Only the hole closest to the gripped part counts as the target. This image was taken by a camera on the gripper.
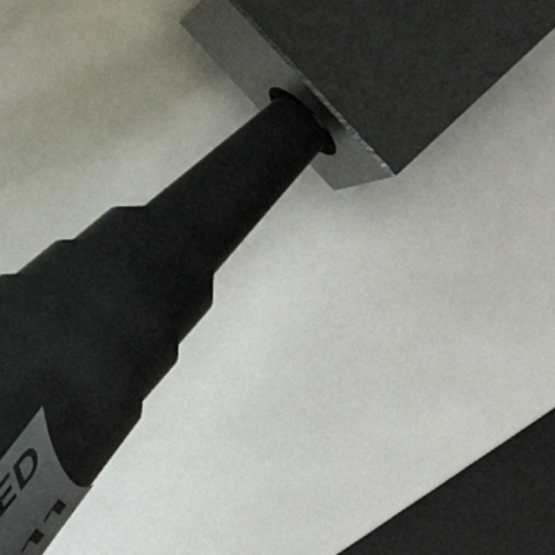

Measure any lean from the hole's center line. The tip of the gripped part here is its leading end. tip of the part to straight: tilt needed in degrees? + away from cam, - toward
-12°

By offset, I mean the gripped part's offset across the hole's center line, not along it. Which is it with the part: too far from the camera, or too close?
Too close to the camera, 1.9 mm.

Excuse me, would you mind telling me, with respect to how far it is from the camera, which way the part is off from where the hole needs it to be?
Too near the camera
